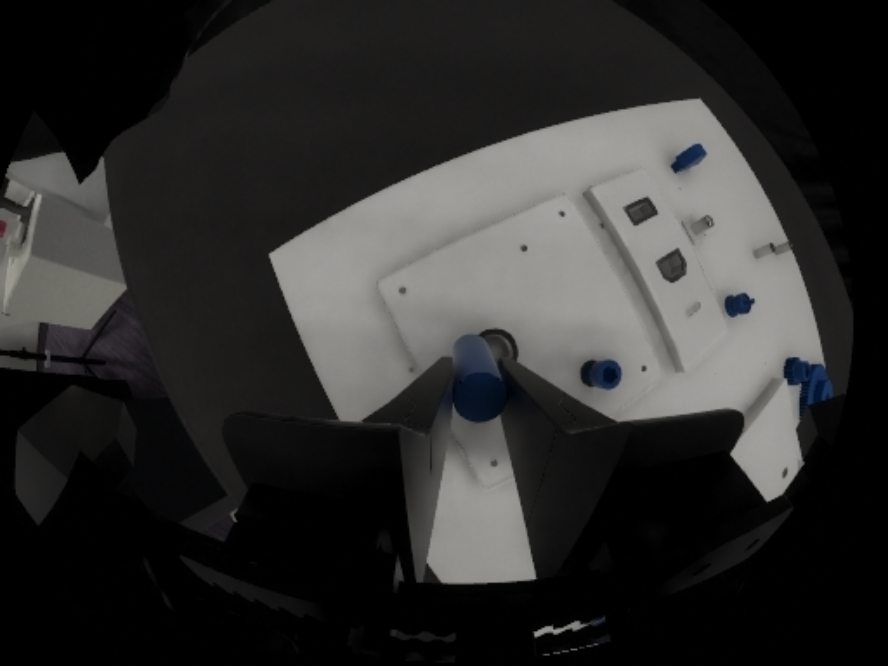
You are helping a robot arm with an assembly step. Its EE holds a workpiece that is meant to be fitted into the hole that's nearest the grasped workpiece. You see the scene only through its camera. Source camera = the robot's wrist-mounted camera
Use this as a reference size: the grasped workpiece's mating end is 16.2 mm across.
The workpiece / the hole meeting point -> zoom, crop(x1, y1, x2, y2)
crop(390, 250, 570, 430)
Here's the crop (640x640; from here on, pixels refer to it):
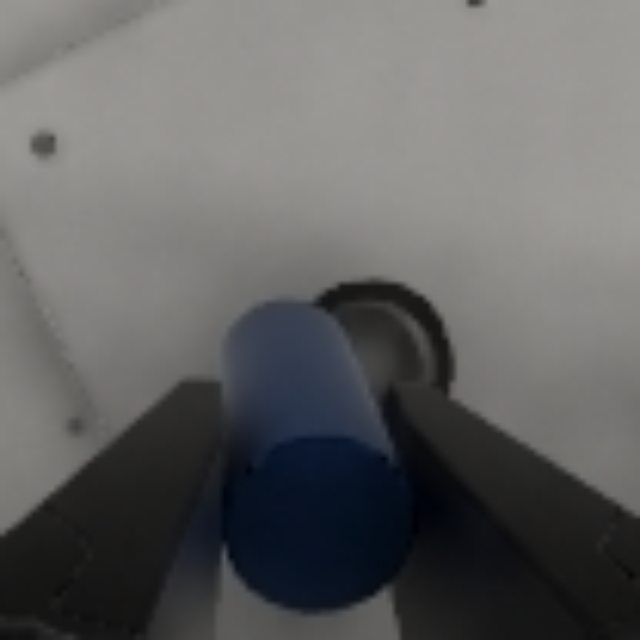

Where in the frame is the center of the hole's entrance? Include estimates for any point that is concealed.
[369, 366]

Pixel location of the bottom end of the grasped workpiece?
[285, 361]

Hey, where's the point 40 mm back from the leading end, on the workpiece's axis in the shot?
[311, 481]

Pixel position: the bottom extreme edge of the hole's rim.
[369, 434]

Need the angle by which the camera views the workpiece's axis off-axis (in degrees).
16°

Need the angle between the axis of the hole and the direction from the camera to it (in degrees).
9°

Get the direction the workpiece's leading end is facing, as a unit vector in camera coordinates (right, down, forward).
[0.02, -0.21, 0.98]

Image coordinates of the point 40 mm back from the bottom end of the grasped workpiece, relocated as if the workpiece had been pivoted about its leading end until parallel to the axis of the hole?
[324, 343]

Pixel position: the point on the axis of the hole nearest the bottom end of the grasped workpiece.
[373, 365]

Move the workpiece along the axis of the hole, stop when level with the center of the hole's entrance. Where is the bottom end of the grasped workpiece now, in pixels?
[283, 362]

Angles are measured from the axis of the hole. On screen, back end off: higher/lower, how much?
Lower, 18°

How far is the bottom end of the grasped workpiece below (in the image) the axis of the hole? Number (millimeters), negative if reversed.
-0.6

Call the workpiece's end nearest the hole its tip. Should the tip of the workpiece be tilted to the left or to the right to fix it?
The tip should be tilted to the left.

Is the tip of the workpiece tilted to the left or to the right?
The tip is tilted to the right.
